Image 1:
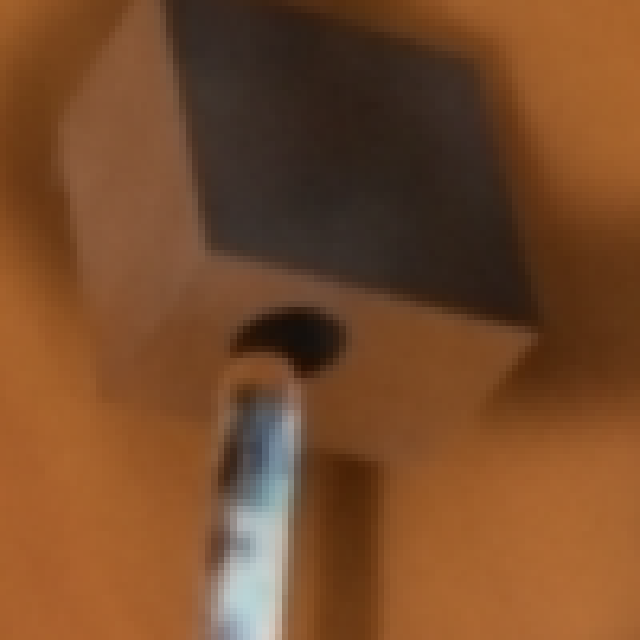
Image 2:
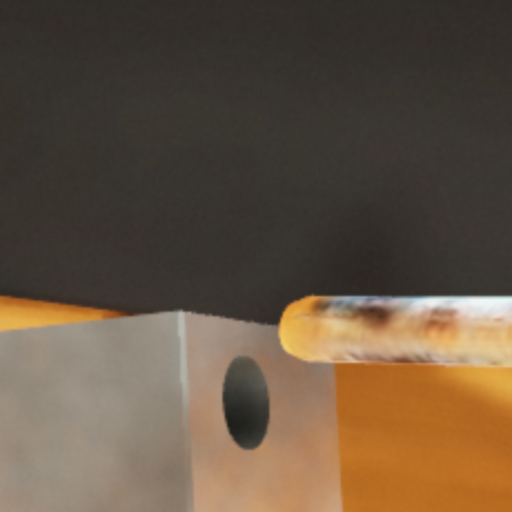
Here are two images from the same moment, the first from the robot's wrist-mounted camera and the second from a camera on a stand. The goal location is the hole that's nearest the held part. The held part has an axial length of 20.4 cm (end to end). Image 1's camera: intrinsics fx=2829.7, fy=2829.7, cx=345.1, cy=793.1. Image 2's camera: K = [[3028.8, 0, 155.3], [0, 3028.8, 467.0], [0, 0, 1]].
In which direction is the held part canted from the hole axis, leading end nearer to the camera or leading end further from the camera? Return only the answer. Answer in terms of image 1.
nearer
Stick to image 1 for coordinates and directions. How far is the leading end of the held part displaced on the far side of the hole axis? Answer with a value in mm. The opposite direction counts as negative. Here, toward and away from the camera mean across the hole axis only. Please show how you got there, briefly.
Image 1: leading end at (261, 369), hole at (289, 344)
Image 2: leading end at (293, 328), hole at (246, 402)
Let g be the gap along the axis, d the offset away from image 1's camera, and s the offset to the right in image 1
s ≈ -2.8 mm
In image 1 it looks 1.6 mm out along the axis: 0.78 g + 0.62 d = 1.6
In image 2 it looks -7.0 mm across the axis (down is positive): 0.87 d - 0.49 s = -7.0
Solving: g = 9.7 mm, d = -9.6 mm
Answer: -9.6
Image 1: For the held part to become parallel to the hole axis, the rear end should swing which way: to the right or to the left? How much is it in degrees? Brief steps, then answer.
Leading end at (261, 369)
20 mm back along its center line: (253, 572)
If it were straight, that would be at (296, 562)
The difference has a component of 44.5 px to the left
At about 12.33 px/mm, that's 44.5 / 12.33 = 3.6 mm
Its rear end leans asin(3.6 / 20) = 10° that way, so its leading end points to the right
Answer: 10° right
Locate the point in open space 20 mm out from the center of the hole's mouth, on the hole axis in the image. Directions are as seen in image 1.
(323, 525)
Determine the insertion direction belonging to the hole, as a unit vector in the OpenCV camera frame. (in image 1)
[-0.16, -0.85, 0.49]
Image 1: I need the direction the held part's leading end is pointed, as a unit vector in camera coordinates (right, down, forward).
[0.02, -0.89, 0.45]
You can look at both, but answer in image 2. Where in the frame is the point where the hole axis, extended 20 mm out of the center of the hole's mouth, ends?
(421, 386)
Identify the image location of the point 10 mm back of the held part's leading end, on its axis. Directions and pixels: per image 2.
(376, 331)
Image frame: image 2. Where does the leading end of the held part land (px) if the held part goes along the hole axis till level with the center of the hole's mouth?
(207, 337)
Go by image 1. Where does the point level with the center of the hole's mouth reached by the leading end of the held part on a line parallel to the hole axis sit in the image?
(245, 280)
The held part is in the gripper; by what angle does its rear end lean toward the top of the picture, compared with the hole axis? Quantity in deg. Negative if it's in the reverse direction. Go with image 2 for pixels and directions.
-7
